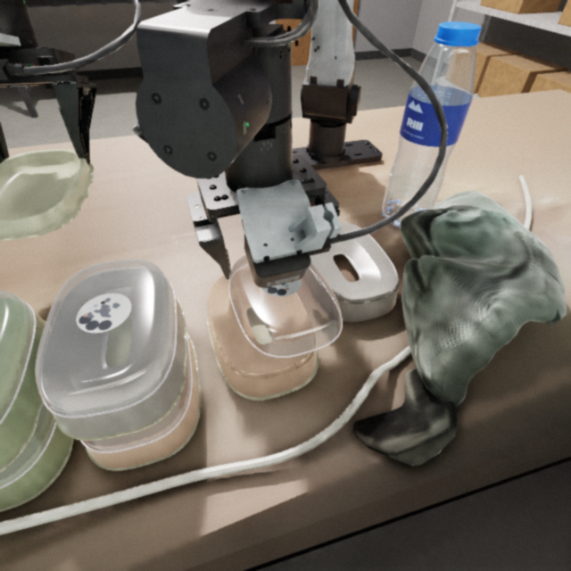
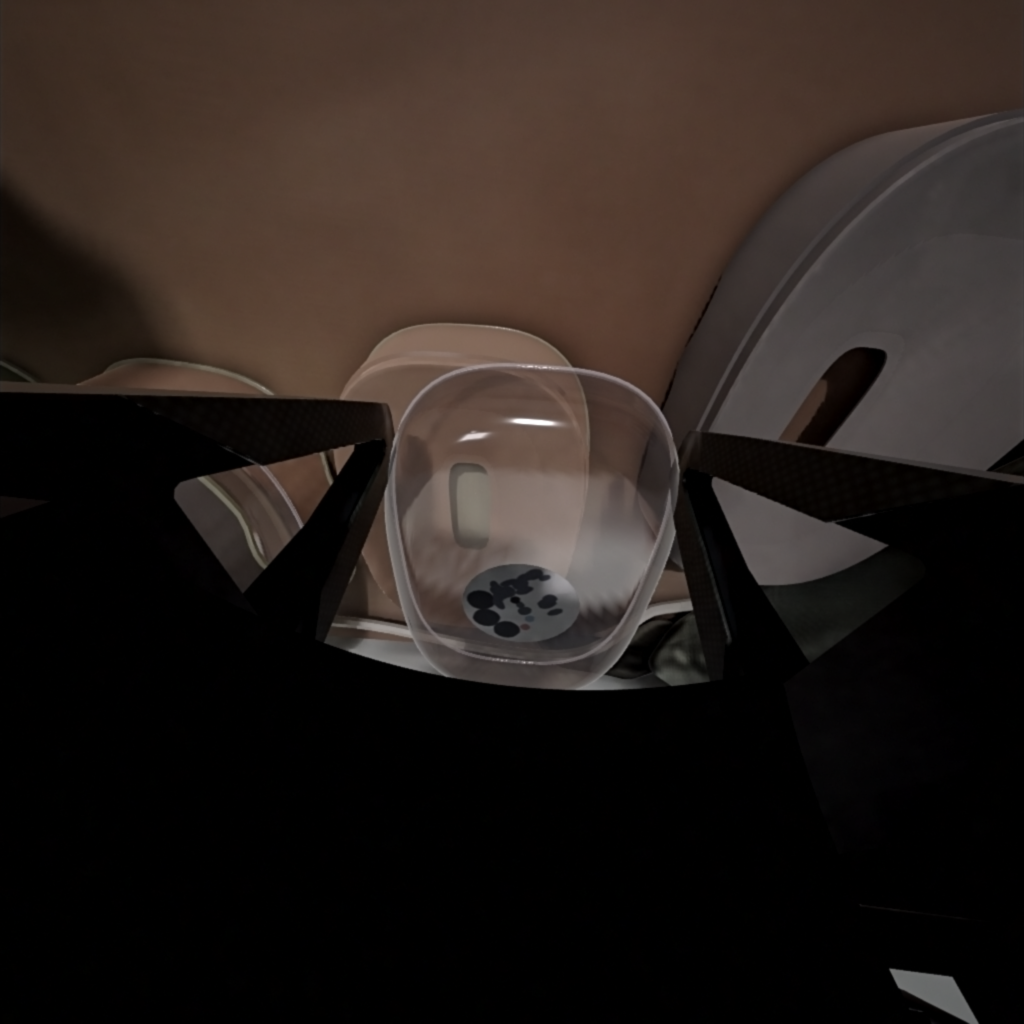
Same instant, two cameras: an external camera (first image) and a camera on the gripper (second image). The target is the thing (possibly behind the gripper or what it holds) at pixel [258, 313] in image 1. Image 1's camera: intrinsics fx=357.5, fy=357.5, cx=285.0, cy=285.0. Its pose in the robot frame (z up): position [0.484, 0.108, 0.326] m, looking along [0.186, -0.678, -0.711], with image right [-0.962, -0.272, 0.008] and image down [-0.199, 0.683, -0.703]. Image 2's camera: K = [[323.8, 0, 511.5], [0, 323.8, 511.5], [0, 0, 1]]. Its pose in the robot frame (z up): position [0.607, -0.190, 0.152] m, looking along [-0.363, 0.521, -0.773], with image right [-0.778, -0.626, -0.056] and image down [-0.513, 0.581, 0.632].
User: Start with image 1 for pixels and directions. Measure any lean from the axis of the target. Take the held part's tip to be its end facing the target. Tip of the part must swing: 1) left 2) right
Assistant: 1

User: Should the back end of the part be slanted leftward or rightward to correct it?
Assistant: It should be slanted rightward.

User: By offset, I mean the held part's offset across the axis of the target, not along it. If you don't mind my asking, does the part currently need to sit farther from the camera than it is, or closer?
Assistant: closer

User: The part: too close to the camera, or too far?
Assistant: Too far

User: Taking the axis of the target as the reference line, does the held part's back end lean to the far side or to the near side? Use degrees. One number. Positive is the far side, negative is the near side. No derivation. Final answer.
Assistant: 4

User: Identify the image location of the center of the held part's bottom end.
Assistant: (282, 300)

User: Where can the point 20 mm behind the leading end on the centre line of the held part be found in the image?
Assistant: (281, 284)

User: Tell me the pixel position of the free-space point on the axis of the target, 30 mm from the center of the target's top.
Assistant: (257, 292)

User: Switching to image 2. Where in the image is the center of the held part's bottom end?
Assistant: (522, 559)

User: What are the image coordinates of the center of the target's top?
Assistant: (463, 538)

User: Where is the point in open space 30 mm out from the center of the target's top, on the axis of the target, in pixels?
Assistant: (448, 600)

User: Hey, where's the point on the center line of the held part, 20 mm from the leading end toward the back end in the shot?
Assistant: (520, 601)

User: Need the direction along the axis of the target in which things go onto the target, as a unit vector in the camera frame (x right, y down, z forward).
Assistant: [0.06, -0.63, 0.77]

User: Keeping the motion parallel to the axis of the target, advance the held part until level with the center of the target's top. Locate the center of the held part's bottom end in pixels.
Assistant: (523, 542)

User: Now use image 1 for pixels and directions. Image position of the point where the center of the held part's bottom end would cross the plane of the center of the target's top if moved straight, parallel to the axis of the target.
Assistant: (282, 306)
